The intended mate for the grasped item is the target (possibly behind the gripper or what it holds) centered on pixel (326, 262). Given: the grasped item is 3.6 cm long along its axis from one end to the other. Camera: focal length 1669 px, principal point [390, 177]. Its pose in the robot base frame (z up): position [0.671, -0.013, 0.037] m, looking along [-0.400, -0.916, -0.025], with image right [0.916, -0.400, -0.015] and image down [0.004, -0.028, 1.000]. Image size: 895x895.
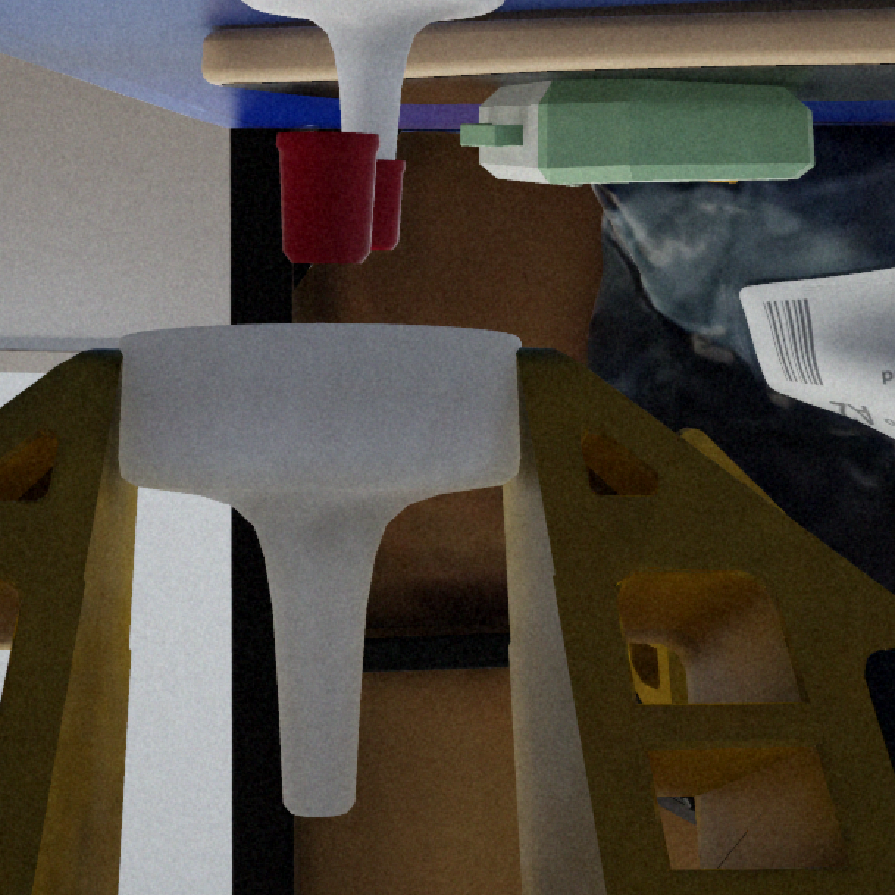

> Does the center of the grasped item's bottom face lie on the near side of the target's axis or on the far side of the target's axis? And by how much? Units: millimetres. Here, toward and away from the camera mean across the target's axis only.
Can't tell exactly from this view: somewhere between 15 mm to the near side and 4 mm to the far side. A closer look or another angle would help.
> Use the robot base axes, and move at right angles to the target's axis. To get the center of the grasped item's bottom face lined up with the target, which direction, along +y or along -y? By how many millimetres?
-y, 2 mm
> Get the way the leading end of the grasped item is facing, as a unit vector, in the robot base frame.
[-0.08, -0.13, -0.99]
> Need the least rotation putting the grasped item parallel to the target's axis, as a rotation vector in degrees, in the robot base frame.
[7, -4, 0]
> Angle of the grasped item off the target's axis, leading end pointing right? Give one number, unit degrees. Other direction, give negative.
-0.7
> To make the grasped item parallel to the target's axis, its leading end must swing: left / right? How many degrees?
Right, 0.7 degrees
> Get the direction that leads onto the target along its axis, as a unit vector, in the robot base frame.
[0.00, 0.00, -1.00]
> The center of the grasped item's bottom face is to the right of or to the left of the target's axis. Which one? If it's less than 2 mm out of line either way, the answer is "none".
none
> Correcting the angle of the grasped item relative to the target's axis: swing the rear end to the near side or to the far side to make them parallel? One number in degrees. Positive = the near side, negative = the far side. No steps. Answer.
-8.5
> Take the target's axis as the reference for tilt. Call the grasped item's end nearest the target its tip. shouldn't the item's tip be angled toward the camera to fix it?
yes
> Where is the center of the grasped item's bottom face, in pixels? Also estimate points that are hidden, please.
[320, 340]
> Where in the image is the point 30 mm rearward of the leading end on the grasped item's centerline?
[319, 729]
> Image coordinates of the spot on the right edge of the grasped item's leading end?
[520, 339]
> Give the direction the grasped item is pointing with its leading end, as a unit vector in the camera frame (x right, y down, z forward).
[0.00, -0.99, 0.17]
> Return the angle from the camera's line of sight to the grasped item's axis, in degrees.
85.7 degrees
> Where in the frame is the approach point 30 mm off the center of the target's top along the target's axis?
[320, 632]
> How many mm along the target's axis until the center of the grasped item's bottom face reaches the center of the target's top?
6 mm
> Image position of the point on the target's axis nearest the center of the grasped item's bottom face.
[325, 338]
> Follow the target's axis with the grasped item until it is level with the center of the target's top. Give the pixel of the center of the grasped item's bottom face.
[321, 263]
